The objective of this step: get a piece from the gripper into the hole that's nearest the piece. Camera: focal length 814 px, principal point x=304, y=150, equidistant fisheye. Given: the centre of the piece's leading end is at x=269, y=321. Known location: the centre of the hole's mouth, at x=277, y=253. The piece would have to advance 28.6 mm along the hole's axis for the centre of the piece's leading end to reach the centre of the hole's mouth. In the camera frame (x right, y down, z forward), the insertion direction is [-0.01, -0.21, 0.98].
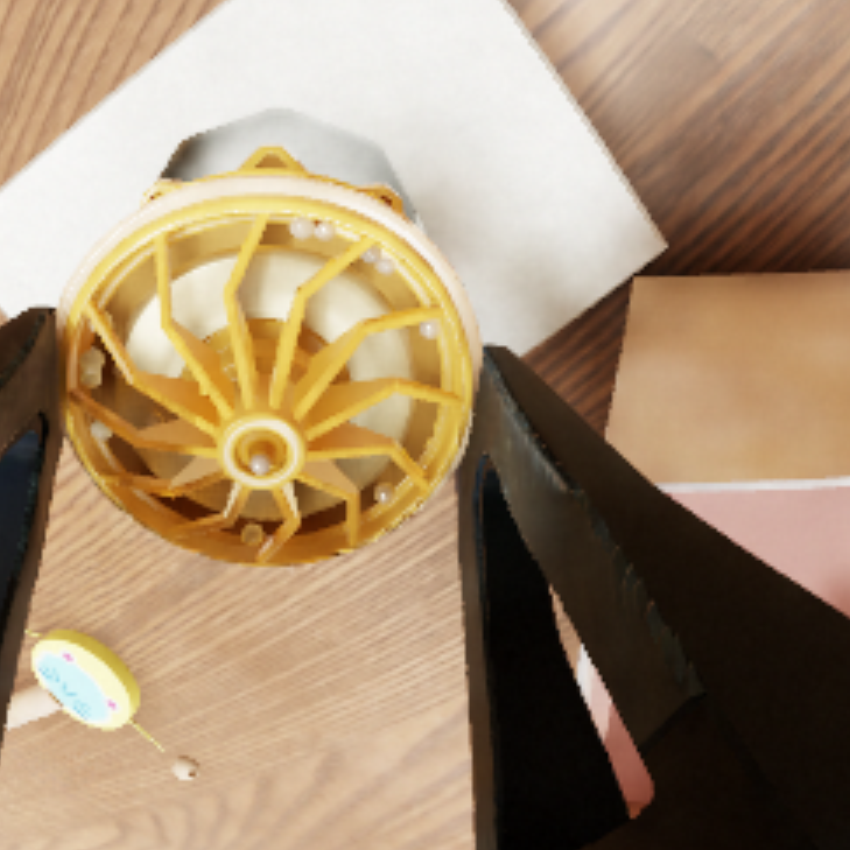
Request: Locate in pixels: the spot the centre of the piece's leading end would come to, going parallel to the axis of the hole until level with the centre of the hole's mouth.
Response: x=275, y=254
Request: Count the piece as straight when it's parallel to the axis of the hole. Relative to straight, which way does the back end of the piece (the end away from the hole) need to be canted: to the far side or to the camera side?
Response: Far side
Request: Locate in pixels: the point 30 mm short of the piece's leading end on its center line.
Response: x=259, y=423
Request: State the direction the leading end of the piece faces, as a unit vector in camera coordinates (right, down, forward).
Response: [0.00, -0.17, 0.99]
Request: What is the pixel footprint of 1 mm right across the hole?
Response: 5.7
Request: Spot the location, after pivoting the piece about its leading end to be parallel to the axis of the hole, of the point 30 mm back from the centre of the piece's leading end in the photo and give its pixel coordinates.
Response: x=260, y=435
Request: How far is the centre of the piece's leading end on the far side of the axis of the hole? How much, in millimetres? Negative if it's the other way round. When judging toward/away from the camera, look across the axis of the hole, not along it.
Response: 0
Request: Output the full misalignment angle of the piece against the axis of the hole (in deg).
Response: 3 deg
